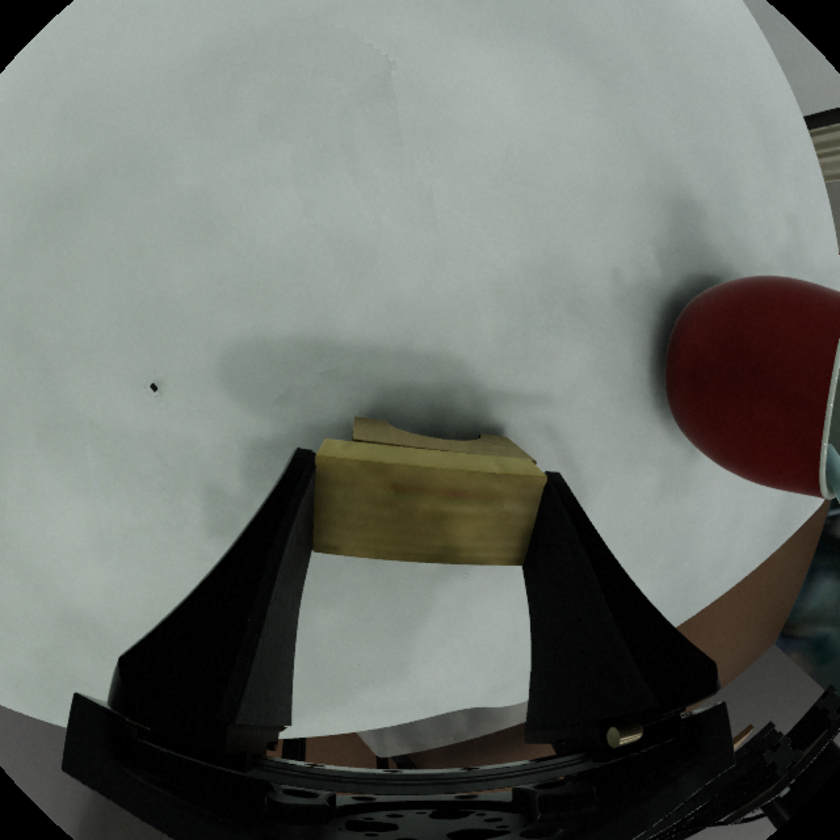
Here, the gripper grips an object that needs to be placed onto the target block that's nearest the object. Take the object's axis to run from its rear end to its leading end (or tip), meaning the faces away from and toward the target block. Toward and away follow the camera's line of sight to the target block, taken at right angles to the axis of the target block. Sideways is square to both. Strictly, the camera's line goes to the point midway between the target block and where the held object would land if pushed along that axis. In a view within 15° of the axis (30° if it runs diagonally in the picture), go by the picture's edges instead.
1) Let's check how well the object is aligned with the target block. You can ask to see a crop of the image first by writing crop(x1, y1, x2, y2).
crop(180, 240, 620, 680)
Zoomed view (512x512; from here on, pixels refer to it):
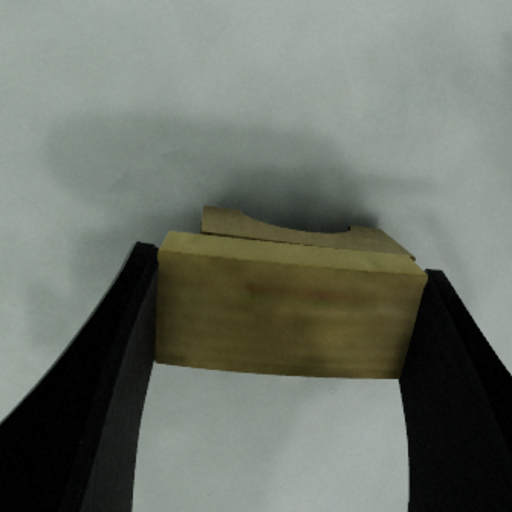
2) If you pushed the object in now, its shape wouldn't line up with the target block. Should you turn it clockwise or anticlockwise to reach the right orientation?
Turn it clockwise.
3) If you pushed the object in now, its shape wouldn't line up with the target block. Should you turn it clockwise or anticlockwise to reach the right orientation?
Turn it clockwise.
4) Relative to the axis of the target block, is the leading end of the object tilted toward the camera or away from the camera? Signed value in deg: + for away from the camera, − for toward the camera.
+2
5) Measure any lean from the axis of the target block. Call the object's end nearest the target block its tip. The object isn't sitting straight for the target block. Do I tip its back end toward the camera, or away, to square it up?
Away
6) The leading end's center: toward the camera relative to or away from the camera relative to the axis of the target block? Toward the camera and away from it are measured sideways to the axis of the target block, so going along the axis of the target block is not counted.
toward
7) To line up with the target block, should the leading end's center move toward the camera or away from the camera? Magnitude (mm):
away, 4.9 mm
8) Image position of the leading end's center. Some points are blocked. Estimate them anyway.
[284, 297]
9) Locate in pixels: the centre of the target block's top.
[305, 296]
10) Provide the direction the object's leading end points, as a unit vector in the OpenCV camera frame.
[-0.08, -0.24, 0.97]
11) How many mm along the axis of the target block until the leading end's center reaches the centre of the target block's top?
5.3 mm
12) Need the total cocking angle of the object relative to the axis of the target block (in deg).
4°
